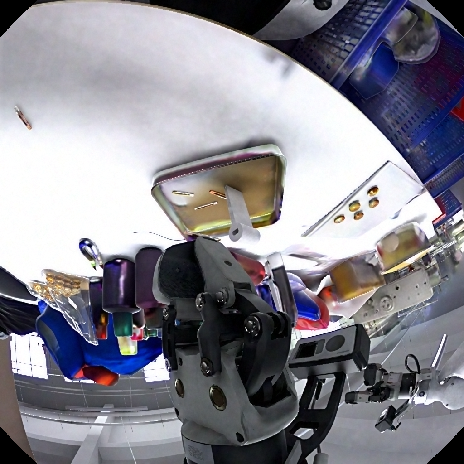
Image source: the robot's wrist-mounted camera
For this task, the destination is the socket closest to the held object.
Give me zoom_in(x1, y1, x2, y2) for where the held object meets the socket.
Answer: zoom_in(170, 200, 270, 300)
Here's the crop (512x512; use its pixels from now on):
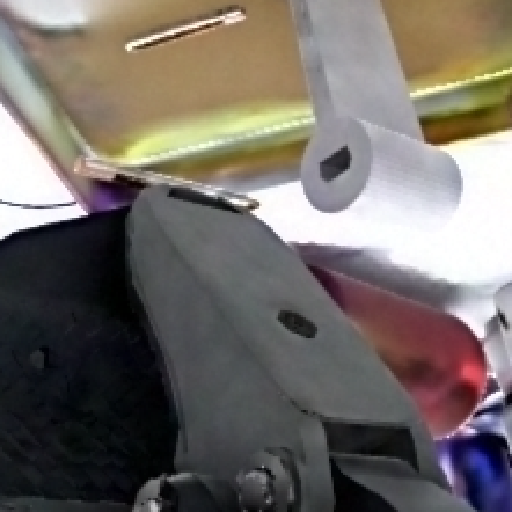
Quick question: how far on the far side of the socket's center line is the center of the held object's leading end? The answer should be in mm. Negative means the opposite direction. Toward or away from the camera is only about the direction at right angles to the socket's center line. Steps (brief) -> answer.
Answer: Leading end at [258, 207], socket at [335, 165]
Gap along the axis ≈ 18.5 mm
Pushed straight in, it lands at [347, 229]
Its miss has a component of 28.2 px toward the camera
Scale that way ≈ 4.5 px/mm
Offset = 28.2 / 4.5 = 6.3 mm
Answer: -6.3
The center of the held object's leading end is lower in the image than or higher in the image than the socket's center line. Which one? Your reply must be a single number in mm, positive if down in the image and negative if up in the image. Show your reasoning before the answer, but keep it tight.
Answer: Leading end at [258, 207], socket at [335, 165]
Gap along the axis ≈ 18.5 mm
Pushed straight in, it lands at [347, 229]
Its miss has a component of 58.8 px down in the image
Scale that way ≈ 6.41 px/mm
Offset = 58.8 / 6.41 = 9.2 mm
Answer: 9.2
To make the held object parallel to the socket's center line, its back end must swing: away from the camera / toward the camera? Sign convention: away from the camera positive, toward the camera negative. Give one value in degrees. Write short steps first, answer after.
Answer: Leading end at [258, 207]
20 mm back along its center line: [137, 179]
If it were straight, that would be at [145, 179]
The difference has a component of 8.4 px away from the camera
At about 4.26 px/mm, that's 8.4 / 4.26 = 2.0 mm
Its back end leans asin(2.0 / 20) = 6° that way, so its leading end points toward the camera
Answer: -6
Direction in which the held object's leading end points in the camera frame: [0.77, 0.21, 0.61]
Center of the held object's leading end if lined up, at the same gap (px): [248, 138]
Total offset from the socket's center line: 11.1 mm
